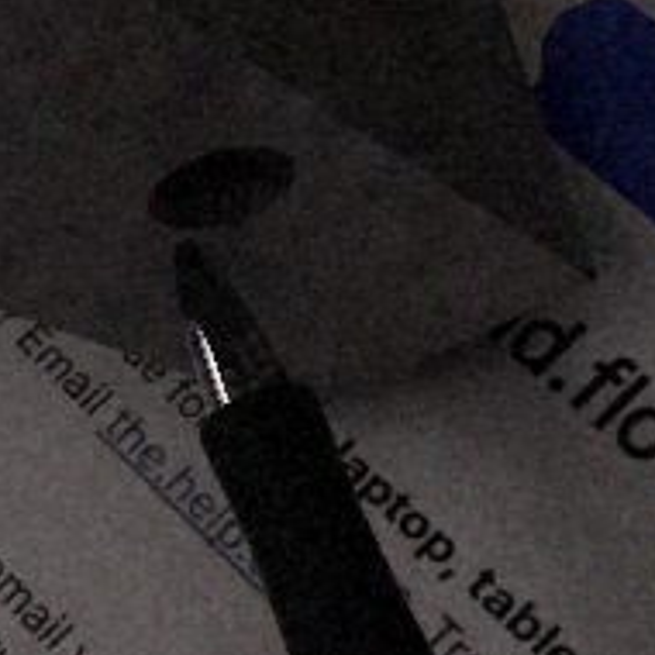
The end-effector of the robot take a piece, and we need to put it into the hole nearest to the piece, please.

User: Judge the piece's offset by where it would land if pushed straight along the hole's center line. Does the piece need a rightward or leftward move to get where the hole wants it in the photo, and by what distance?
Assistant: Rightward, 4.7 mm
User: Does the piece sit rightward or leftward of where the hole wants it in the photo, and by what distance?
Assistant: Leftward, 4.7 mm
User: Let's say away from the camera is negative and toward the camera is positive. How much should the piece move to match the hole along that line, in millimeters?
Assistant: +4.6 mm
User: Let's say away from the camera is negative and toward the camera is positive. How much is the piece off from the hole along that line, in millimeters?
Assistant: -4.6 mm
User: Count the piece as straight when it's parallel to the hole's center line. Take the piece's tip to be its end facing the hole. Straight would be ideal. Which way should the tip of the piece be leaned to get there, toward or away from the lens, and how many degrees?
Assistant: Away from the lens, 3°
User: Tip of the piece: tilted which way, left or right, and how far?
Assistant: 8° to the left
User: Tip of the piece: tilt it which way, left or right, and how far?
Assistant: 8° to the right
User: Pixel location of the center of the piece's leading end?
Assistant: (184, 245)
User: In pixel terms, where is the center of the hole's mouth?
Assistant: (221, 189)
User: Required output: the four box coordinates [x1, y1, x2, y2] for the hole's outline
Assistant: [147, 146, 296, 229]
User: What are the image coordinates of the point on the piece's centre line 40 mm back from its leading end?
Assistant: (346, 625)
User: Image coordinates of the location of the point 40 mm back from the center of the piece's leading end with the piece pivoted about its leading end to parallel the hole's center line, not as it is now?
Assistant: (283, 640)
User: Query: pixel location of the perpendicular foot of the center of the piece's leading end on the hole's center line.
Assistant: (227, 210)
